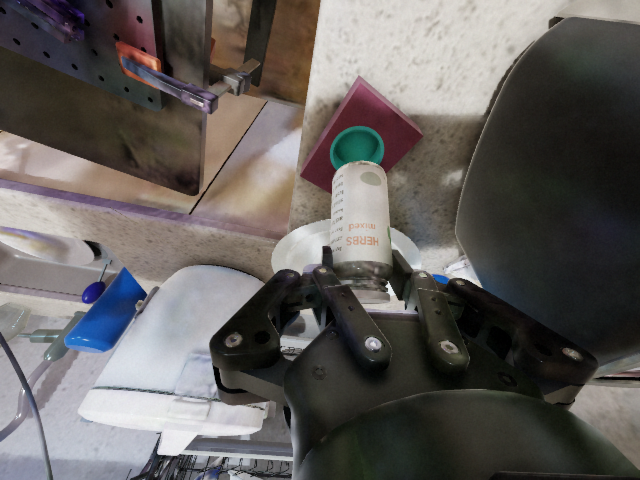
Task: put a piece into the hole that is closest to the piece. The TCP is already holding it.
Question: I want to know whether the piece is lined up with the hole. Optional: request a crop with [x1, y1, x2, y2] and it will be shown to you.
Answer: [190, 80, 460, 350]
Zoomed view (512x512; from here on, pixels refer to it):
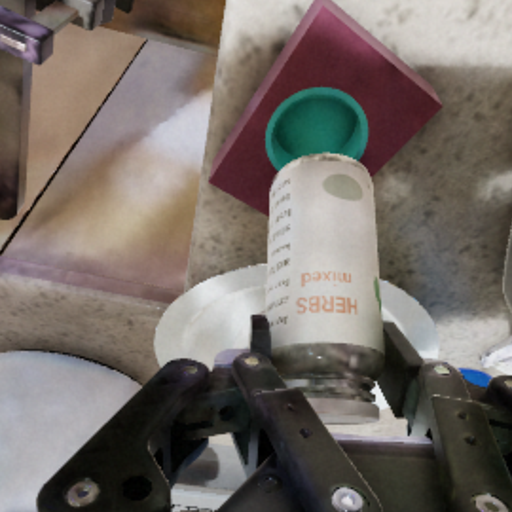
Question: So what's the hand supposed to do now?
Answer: Tilt the piece's tail end 3° right and 20° to the near side, pivoting on its leading end. Move the piece 0.6 mm to the near side. Then push it straight in.
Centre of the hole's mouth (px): (315, 140)
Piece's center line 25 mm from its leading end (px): (321, 230)
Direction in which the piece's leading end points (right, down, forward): [0.05, -0.93, 0.36]
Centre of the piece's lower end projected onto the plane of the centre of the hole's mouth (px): (316, 141)
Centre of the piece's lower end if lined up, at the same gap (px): (319, 182)
